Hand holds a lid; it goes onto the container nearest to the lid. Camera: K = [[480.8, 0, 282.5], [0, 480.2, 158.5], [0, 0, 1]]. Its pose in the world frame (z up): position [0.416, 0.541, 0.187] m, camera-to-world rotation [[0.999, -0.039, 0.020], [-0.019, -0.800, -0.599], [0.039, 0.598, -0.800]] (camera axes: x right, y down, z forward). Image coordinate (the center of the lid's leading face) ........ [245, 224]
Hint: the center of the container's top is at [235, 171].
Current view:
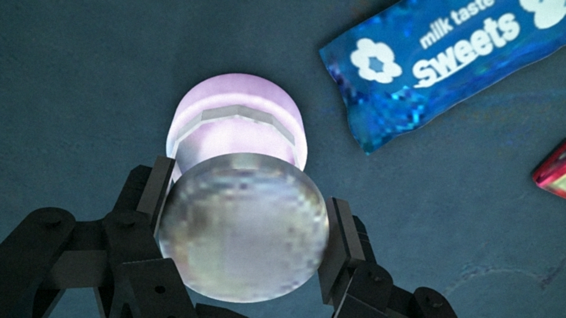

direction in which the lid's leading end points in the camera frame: [-0.05, -0.50, 0.87]

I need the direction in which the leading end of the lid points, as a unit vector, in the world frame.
[-0.02, -0.12, -0.99]
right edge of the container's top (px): [299, 174]
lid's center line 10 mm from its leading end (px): [244, 241]

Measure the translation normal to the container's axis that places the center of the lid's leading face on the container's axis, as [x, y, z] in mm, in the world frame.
[-4.9, 0.8, 0.0]
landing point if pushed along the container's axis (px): [247, 172]

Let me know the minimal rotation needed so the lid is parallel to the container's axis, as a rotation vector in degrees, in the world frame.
[7, -1, 0]

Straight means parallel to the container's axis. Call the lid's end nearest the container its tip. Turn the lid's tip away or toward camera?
toward

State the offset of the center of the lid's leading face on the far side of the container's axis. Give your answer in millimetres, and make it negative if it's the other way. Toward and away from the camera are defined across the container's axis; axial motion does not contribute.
0.3

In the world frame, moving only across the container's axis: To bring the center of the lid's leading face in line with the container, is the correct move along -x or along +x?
-x
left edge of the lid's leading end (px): [160, 221]

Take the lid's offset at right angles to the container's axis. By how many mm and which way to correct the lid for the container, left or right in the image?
5.0 mm left
